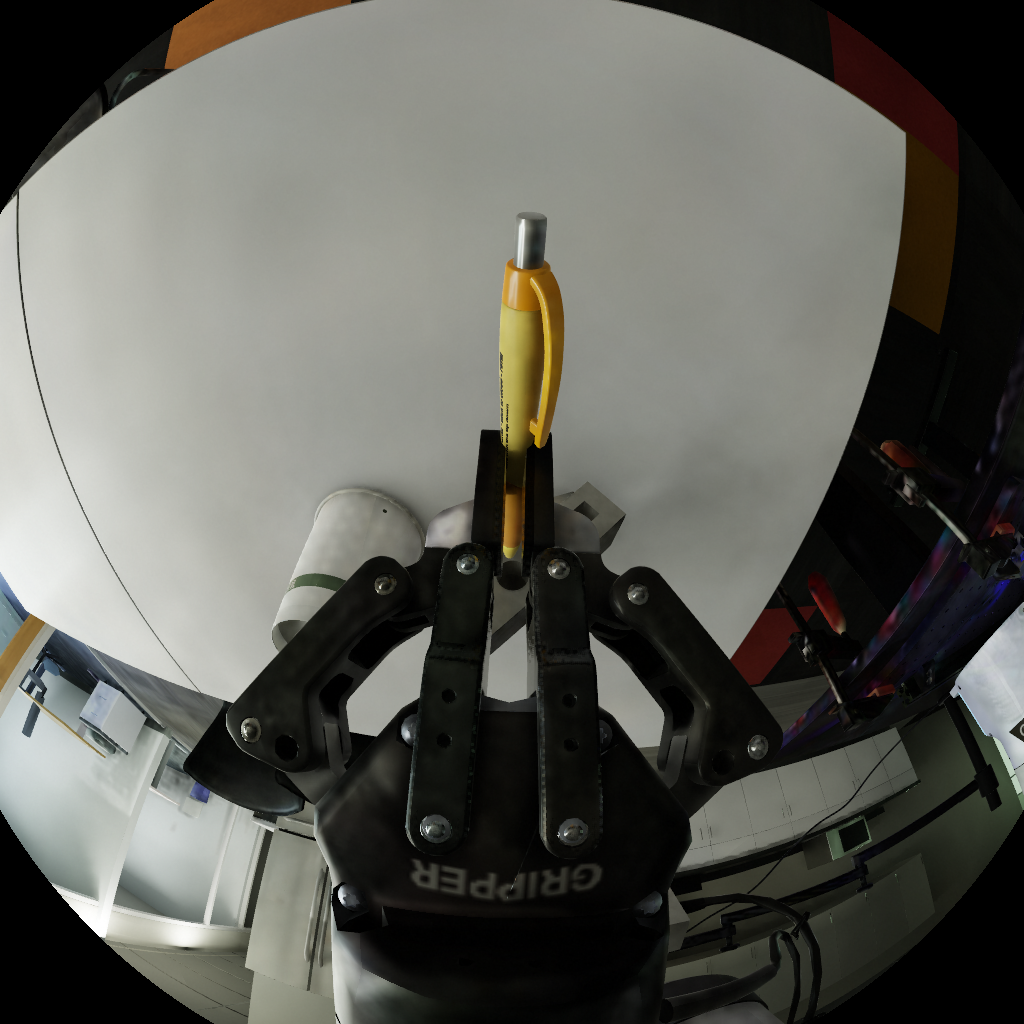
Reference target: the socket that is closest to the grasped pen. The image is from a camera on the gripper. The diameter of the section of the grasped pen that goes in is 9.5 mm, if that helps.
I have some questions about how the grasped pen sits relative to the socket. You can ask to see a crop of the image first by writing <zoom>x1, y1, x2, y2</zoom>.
<zoom>450, 500, 550, 600</zoom>
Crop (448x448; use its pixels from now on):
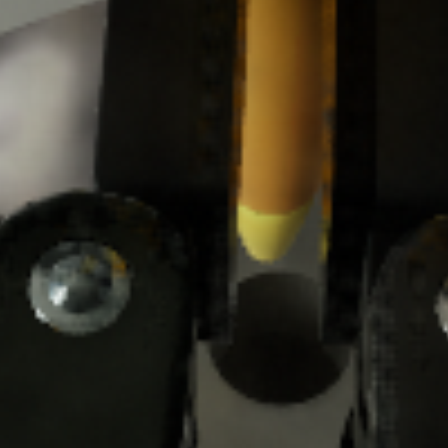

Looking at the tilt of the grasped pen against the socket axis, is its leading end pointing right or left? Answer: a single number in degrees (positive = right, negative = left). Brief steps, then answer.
Leading end at (267, 243)
30 mm back along its center line: (277, 88)
If it were straight, that would be at (273, 89)
The difference has a component of 4.0 px right
At about 11.95 px/mm, that's 4.0 / 11.95 = 0.3 mm
Its back end leans asin(0.3 / 30) = 1° that way, so its leading end points left
=> -1

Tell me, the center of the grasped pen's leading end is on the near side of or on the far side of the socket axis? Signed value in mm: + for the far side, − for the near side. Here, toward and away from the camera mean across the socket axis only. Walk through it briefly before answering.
Leading end at (267, 243), socket at (280, 337)
Gap along the axis ≈ 13.0 mm
Pushed straight in, it lands at (265, 296)
Its miss has a component of 40.1 px to the far side
Scale that way ≈ 8.84 px/mm
Offset = 40.1 / 8.84 = 4.5 mm
=> +4.5

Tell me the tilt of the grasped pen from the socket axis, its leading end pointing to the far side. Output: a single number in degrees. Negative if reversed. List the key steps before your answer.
Leading end at (267, 243)
30 mm back along its center line: (277, 88)
If it were straight, that would be at (273, 89)
The difference has a component of 1.6 px to the far side
At about 10.33 px/mm, that's 1.6 / 10.33 = 0.2 mm
Its back end leans asin(0.2 / 30) = 0° that way
=> 0

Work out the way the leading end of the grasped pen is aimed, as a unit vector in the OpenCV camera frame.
[-0.03, 0.52, 0.85]
